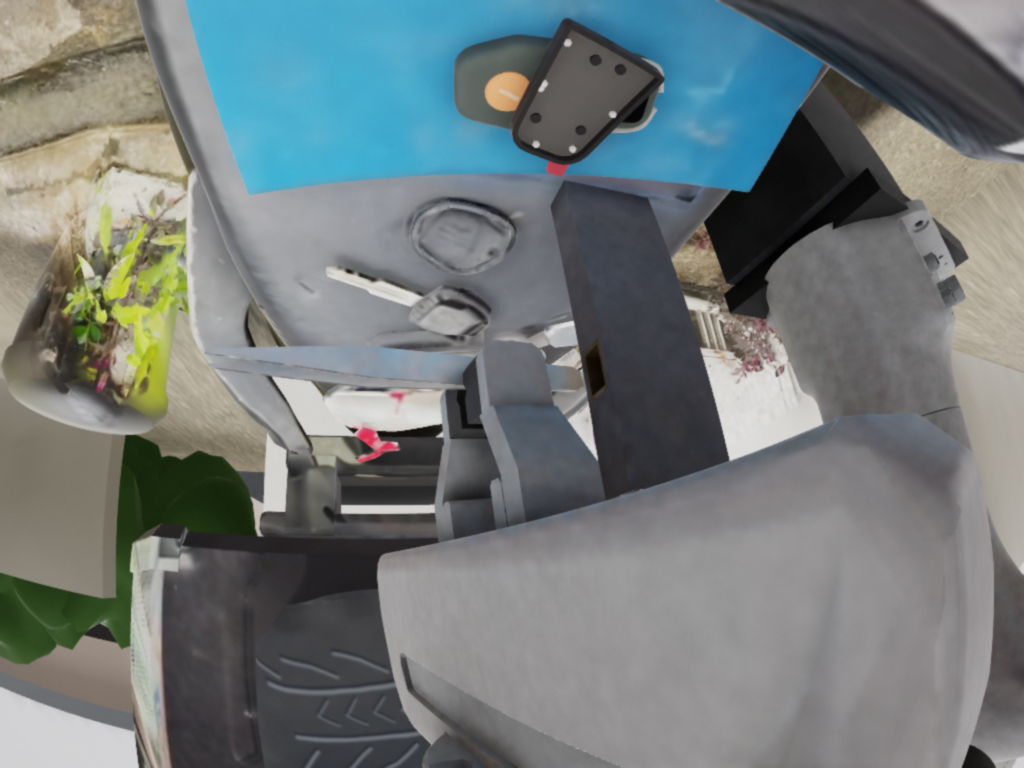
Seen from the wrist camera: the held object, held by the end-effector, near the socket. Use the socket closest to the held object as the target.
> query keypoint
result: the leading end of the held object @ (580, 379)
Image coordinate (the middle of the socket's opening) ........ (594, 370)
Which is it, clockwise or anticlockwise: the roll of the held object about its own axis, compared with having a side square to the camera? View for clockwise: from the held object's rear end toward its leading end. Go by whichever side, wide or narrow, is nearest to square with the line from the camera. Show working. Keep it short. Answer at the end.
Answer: Across its leading end, its midline runs from (578, 370) to (582, 389)
Square to the camera, that would run from (581, 369) to (579, 390)
So it's rolled about 25° anticlockwise
=> anticlockwise
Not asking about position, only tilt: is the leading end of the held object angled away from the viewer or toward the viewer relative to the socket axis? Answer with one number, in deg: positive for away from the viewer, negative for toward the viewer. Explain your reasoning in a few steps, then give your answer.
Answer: If it were straight, the held object would be seen about 63° from end-on
It's seen about 53° from end-on
Its rear end leans 63 - 53 = 10° toward the viewer, so its leading end points away from the viewer
=> +10
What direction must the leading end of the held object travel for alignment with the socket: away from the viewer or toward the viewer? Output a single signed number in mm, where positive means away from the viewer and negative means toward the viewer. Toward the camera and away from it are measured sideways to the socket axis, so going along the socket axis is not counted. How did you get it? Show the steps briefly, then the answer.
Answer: Leading end at (580, 379), socket at (594, 370)
Gap along the axis ≈ 2.3 mm
Pushed straight in, it lands at (587, 380)
Its miss has a component of 7.3 px away from the viewer
Scale that way ≈ 1.47 px/mm
Offset = 7.3 / 1.47 = 5.0 mm
=> -5.0
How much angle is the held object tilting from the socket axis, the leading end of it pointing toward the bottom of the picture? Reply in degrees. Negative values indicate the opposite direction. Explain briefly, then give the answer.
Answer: Leading end at (580, 379)
50 mm back along its center line: (428, 370)
If it were straight, that would be at (421, 373)
The difference has a component of 3.2 px toward the top of the picture
At about 3.62 px/mm, that's 3.2 / 3.62 = 0.9 mm
Its rear end leans asin(0.9 / 50) = 1° that way, so its leading end points toward the bottom of the picture
=> +1
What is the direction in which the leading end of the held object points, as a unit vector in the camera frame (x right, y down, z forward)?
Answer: [0.88, 0.05, 0.47]
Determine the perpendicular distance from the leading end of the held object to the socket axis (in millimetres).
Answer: 6.0 mm
